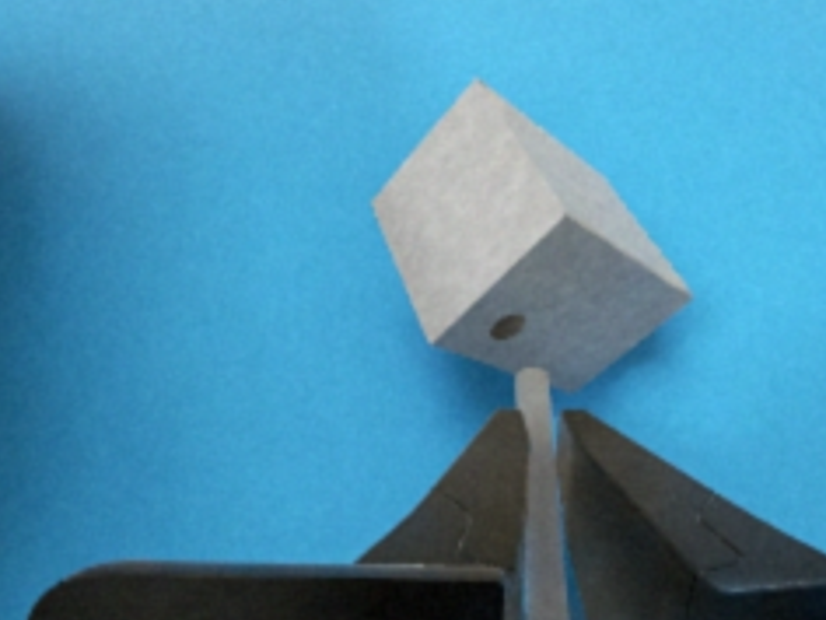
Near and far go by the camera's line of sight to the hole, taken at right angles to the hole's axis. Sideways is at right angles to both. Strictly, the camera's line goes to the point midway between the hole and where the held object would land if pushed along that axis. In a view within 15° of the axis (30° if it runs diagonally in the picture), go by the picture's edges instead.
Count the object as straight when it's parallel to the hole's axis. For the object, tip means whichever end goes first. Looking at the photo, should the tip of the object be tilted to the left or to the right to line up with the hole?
To the left.
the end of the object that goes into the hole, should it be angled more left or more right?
left
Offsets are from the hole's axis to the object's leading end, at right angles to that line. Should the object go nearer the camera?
Yes
